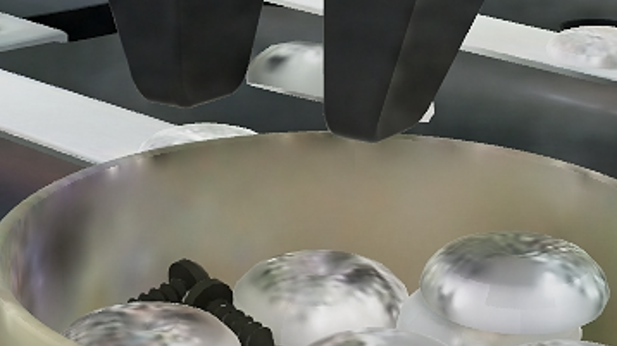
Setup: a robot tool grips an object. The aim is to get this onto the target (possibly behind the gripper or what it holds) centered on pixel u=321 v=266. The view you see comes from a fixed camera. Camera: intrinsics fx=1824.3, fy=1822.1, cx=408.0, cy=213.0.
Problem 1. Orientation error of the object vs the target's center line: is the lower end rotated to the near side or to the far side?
near side
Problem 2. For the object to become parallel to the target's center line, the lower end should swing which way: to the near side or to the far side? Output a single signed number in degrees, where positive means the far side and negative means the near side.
19
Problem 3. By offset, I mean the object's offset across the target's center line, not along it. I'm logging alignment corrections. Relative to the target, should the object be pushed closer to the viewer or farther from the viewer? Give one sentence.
It should be pushed farther from the viewer.
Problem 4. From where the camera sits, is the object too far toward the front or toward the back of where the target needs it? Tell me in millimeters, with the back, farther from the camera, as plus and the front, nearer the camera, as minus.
-1.9 mm
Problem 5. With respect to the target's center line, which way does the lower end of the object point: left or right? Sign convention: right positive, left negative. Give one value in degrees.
-11
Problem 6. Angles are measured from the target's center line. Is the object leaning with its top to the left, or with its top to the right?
Top to the right
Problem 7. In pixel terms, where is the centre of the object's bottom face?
x=337, y=102
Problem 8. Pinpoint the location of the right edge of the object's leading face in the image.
x=431, y=123
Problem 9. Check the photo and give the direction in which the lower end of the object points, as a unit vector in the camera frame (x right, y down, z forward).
[-0.21, 0.98, 0.02]
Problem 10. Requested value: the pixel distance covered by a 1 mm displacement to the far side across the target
4.4
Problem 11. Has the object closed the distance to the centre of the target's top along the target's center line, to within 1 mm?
no
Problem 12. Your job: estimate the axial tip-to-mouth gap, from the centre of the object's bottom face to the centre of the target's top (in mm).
15.3 mm
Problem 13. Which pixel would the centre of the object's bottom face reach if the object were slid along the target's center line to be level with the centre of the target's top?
x=333, y=275
